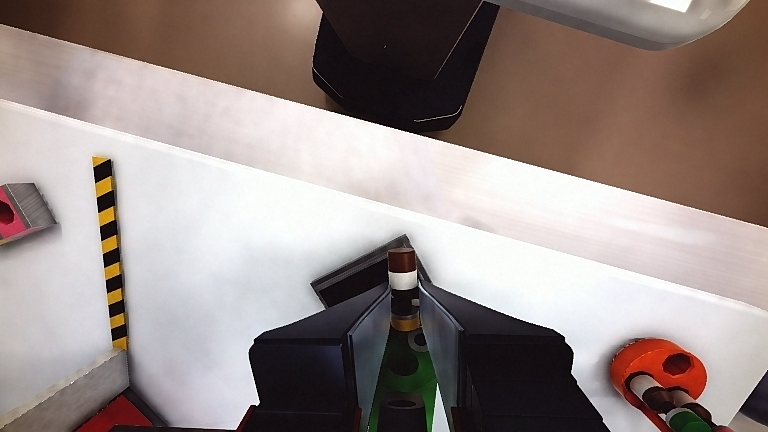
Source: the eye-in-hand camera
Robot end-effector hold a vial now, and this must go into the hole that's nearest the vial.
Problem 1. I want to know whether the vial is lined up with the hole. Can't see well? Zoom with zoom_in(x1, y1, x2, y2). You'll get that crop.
zoom_in(320, 230, 500, 410)
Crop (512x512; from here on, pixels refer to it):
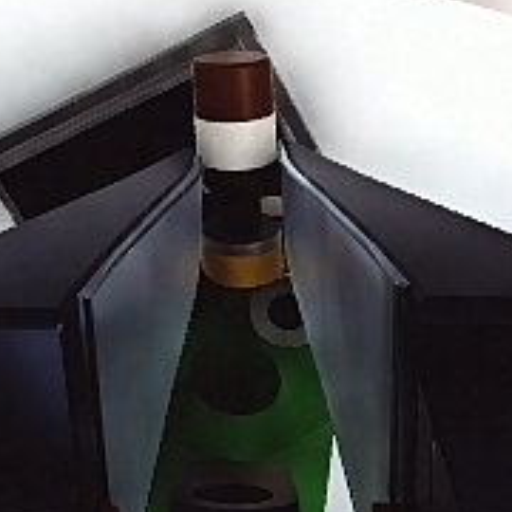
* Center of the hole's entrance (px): [234, 374]
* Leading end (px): [242, 268]
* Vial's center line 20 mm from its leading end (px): [237, 169]
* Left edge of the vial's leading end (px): [203, 267]
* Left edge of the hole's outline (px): [188, 367]
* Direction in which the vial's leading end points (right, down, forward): [0.06, 1.00, 0.02]
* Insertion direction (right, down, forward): [-0.06, 0.98, 0.19]
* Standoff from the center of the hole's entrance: 21.2 mm
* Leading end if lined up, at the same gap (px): [242, 281]
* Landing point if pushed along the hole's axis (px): [235, 359]
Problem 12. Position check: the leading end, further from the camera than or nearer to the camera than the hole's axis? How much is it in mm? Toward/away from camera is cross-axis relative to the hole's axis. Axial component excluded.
4.1 mm further
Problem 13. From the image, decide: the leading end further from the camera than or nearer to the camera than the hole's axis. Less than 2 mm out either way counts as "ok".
Further
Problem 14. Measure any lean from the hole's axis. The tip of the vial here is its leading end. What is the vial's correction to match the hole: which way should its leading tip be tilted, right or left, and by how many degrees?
Left, 7.7 degrees
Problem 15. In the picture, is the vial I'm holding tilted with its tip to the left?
No
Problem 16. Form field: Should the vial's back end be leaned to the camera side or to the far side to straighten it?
The back end should be leaned 8.9° to the camera side.
